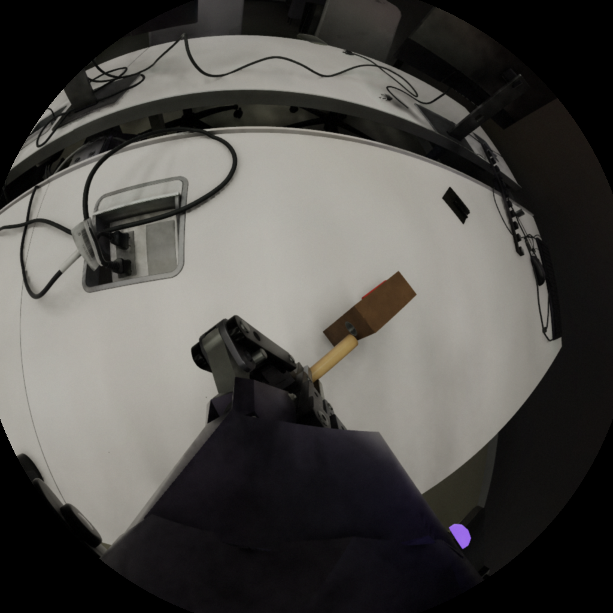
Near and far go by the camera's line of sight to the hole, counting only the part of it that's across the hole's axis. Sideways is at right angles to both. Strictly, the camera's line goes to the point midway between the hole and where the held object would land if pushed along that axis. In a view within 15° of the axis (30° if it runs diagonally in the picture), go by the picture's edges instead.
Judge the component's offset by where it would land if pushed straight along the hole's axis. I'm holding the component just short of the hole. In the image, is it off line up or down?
down
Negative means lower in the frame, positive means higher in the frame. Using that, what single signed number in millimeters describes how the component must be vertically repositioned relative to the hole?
+9.0 mm
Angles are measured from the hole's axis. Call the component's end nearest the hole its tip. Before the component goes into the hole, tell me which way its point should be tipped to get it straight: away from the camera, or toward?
Toward
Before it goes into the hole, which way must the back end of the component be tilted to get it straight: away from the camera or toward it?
The back end must be tilted 7.4° away from the camera.
